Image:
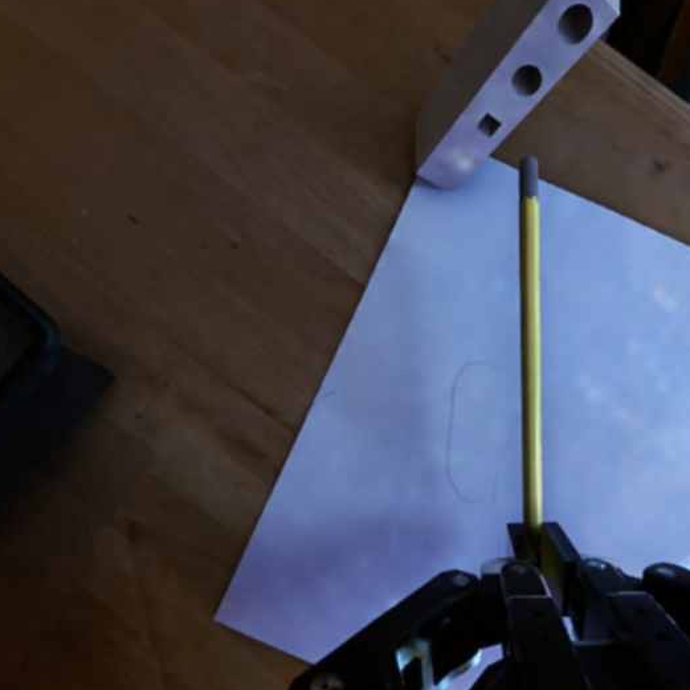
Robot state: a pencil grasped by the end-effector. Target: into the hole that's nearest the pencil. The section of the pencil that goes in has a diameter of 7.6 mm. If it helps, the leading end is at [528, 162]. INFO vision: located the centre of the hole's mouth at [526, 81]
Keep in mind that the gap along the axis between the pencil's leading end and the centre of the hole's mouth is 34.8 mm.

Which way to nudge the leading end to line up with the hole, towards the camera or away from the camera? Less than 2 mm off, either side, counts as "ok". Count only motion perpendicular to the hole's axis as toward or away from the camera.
Away
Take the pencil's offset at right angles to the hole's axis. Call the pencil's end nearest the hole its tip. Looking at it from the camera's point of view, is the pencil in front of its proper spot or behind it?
front
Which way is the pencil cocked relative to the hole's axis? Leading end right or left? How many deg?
0 deg
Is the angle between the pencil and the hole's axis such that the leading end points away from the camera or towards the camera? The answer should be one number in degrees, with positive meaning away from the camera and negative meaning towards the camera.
-7
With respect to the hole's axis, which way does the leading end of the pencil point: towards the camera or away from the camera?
Towards
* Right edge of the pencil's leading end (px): [537, 161]
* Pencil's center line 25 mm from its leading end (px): [528, 230]
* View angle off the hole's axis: 43 deg
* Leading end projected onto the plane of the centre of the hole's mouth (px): [527, 74]
